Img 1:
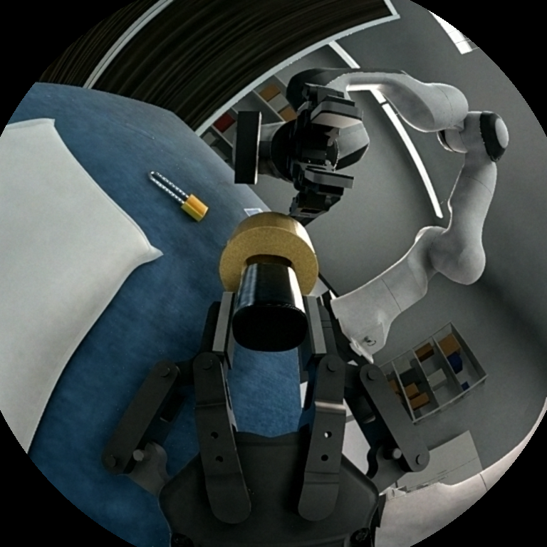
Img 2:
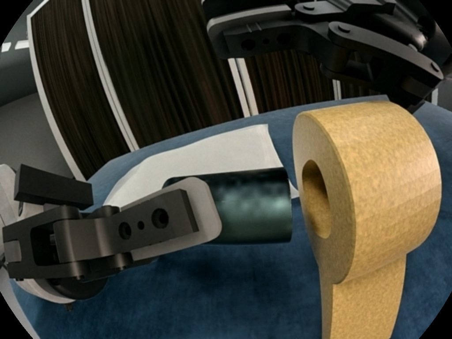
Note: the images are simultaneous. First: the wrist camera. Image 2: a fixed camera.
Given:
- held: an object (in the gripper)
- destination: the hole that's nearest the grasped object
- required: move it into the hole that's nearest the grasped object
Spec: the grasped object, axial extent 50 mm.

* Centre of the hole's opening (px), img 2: (314, 199)
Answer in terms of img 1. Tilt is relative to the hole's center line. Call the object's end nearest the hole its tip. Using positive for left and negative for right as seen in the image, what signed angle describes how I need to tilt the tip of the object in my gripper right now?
-2.1°
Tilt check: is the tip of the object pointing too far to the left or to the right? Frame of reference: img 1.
left
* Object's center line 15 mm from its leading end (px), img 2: (251, 207)
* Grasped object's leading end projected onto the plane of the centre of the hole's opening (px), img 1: (268, 274)
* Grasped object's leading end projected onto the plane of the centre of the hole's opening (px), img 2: (314, 198)
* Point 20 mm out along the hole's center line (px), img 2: (270, 209)
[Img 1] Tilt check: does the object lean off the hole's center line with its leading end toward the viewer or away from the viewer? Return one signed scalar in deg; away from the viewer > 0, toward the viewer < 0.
6.8
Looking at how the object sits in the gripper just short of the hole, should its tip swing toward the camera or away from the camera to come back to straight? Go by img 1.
Its tip should swing 6.8° toward the camera.
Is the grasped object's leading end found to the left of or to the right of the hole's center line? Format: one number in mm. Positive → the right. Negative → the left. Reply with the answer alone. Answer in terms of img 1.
0.4
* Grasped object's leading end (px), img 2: (285, 205)
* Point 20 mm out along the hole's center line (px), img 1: (267, 290)
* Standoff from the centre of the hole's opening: 13.3 mm
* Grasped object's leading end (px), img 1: (268, 284)
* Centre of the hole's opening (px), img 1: (268, 274)
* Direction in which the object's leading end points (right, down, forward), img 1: [-0.04, -0.42, 0.91]
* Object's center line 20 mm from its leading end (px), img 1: (268, 299)
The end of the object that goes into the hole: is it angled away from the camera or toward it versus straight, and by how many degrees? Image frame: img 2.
Away from the camera, 1.9°
